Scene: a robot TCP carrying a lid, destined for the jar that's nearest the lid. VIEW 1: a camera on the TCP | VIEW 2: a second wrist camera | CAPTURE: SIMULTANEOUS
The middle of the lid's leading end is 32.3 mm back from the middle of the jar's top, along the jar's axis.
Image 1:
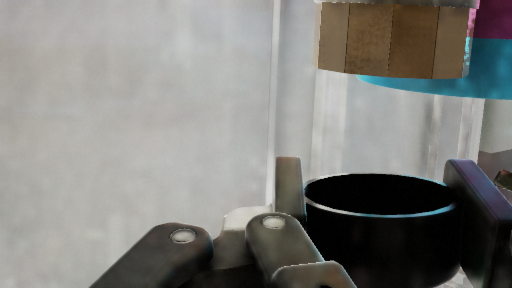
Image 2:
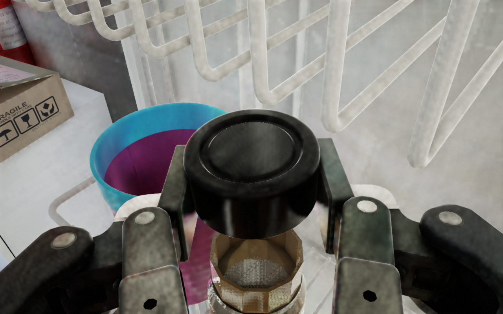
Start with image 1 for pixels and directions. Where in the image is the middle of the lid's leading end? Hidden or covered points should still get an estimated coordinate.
[377, 191]
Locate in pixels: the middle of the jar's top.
[388, 70]
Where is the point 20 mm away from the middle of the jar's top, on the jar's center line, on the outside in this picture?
[381, 148]
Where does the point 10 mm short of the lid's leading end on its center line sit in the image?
[376, 227]
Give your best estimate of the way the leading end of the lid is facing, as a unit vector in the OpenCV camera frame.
[-0.02, -0.98, -0.20]
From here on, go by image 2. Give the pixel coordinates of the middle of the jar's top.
[256, 249]
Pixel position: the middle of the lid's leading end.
[254, 188]
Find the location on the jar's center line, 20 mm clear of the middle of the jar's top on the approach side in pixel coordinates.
[256, 216]
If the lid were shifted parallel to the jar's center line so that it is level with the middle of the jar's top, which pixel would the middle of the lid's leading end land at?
[254, 245]
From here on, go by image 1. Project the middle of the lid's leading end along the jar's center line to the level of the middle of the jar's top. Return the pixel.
[389, 69]
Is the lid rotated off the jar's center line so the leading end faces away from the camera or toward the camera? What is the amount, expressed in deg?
1 degree away
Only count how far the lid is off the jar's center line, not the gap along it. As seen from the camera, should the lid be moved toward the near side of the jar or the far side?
near
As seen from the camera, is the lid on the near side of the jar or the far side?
far
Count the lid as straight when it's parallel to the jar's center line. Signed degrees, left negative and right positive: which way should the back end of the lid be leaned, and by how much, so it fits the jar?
-4°
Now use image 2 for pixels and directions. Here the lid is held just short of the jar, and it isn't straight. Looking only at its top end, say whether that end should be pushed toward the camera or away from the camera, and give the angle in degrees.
Away from the camera, 2°
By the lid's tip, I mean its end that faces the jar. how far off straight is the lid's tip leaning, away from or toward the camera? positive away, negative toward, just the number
+2°
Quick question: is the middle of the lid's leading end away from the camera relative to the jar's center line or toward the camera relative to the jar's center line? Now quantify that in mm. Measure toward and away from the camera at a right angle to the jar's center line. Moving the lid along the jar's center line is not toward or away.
2 mm away
